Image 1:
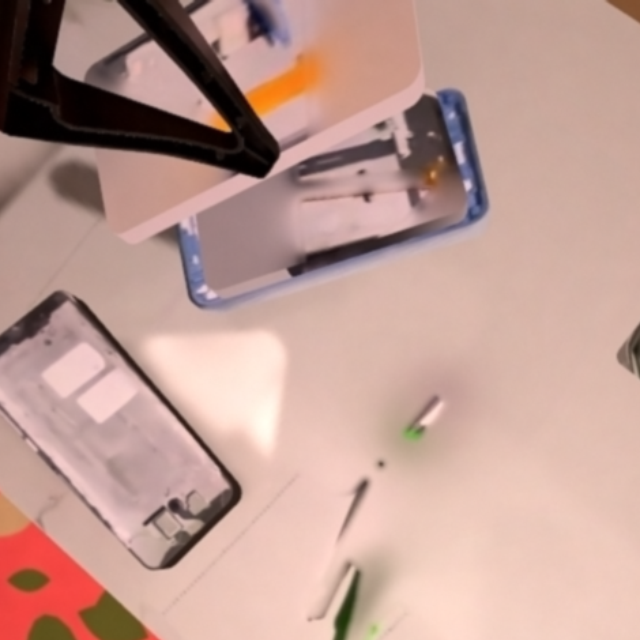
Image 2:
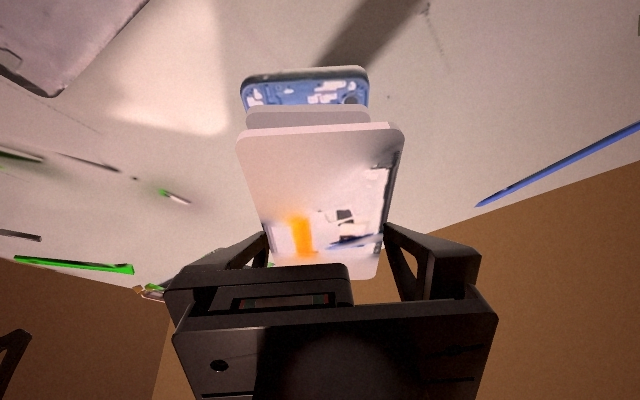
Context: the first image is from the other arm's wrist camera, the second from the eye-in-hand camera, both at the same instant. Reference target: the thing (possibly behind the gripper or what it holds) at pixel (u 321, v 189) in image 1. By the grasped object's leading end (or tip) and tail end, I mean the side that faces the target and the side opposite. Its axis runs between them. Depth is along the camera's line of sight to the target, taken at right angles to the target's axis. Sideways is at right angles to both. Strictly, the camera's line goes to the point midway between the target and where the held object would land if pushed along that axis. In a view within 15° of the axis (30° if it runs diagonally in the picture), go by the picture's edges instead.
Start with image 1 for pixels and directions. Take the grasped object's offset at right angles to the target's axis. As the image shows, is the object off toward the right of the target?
No
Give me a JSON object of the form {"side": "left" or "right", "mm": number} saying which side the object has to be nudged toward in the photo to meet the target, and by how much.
{"side": "right", "mm": 11.2}
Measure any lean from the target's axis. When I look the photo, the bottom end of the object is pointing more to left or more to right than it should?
right
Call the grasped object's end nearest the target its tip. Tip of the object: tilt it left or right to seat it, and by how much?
Left by 7.7°
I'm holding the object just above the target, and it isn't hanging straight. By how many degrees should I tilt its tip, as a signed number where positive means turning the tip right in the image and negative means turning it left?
-7.7°
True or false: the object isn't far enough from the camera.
False
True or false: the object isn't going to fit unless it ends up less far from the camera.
True
